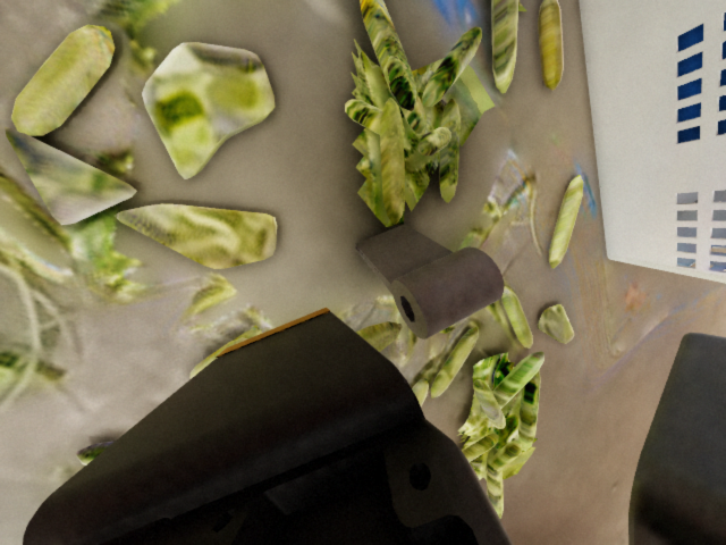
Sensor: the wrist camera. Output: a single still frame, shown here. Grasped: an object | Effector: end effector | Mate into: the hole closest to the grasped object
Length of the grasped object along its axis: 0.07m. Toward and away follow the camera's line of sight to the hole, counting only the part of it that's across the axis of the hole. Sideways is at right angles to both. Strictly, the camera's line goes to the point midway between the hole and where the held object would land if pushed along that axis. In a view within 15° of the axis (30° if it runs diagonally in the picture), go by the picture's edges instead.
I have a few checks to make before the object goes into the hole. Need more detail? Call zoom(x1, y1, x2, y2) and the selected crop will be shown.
zoom(330, 260, 450, 380)
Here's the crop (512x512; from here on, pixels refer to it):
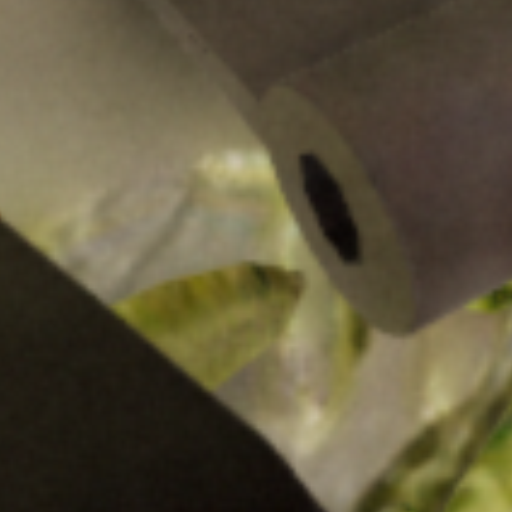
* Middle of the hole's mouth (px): (329,209)
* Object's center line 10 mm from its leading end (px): (221,318)
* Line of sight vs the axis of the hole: 72°
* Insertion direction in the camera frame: [0.90, -0.39, 0.20]
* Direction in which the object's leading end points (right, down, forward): [0.91, -0.40, 0.12]
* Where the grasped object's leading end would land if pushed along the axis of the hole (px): (352,254)

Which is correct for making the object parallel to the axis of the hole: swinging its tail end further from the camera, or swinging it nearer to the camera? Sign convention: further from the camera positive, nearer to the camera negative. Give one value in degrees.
-5

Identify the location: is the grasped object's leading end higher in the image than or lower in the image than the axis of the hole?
Lower

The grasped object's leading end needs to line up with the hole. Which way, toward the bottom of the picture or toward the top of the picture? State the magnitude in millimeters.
Up, 5.4 mm

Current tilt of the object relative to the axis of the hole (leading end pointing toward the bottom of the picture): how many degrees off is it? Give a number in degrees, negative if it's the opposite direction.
1
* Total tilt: 5°
